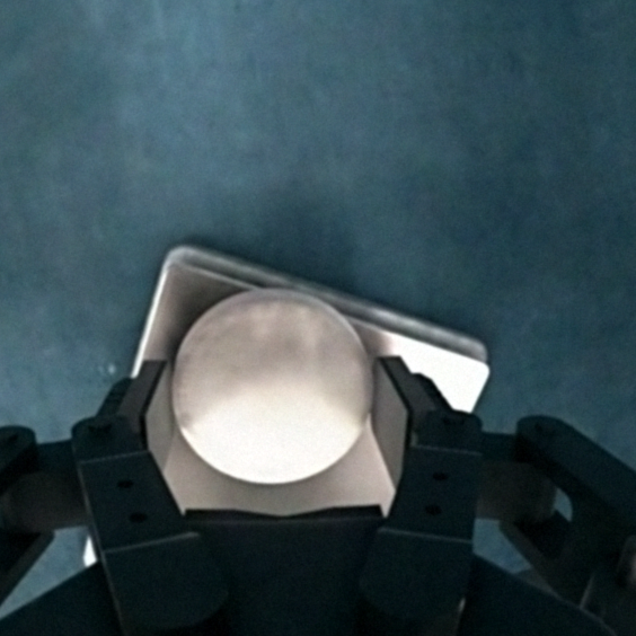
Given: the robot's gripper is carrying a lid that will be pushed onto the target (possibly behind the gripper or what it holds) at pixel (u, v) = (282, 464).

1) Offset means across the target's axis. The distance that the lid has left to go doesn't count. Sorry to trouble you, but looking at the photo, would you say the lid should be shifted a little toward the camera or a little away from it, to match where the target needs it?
away

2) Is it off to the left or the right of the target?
left

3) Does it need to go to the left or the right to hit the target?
right

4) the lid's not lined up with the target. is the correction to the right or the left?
to the right
